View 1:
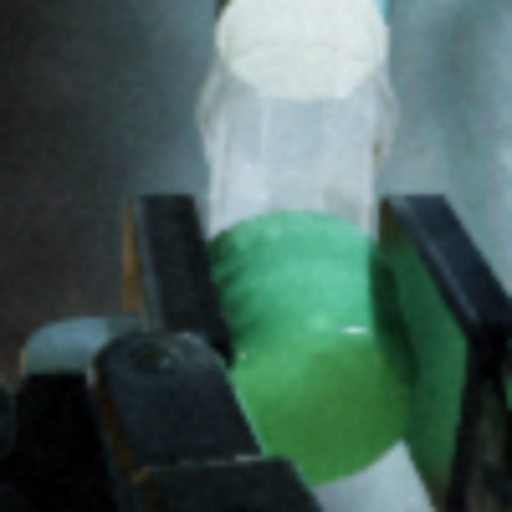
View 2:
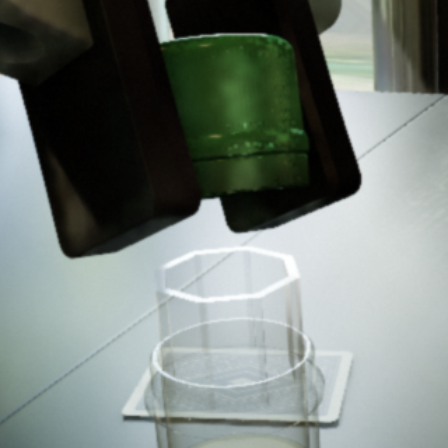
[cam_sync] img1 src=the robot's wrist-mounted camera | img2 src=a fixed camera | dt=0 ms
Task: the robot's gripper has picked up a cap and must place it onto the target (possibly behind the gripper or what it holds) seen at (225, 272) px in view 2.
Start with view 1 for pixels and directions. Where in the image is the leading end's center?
(281, 296)

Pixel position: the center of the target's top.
(289, 224)

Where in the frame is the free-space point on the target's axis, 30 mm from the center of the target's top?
(272, 440)

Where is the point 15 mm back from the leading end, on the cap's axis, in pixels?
(303, 384)

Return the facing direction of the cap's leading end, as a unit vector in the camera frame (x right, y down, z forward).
[-0.04, -0.47, 0.88]

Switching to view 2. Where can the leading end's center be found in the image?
(216, 196)

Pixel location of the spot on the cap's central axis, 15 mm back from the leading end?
(203, 85)

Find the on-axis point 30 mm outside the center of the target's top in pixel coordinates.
(208, 54)

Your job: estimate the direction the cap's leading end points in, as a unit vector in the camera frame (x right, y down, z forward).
[0.11, 0.99, 0.01]

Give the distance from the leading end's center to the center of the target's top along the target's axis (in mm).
11 mm

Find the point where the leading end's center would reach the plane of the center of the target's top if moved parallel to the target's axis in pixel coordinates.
(222, 273)

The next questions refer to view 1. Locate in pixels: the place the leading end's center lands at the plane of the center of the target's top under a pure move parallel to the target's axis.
(287, 222)

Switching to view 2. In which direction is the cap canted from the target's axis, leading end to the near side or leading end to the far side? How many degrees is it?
near side, 19°

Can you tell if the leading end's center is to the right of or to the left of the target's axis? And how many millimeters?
0 mm

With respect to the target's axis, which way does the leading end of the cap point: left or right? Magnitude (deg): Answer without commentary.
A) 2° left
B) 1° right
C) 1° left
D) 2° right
D

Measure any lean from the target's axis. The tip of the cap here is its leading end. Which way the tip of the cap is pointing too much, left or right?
It points too much to the right.
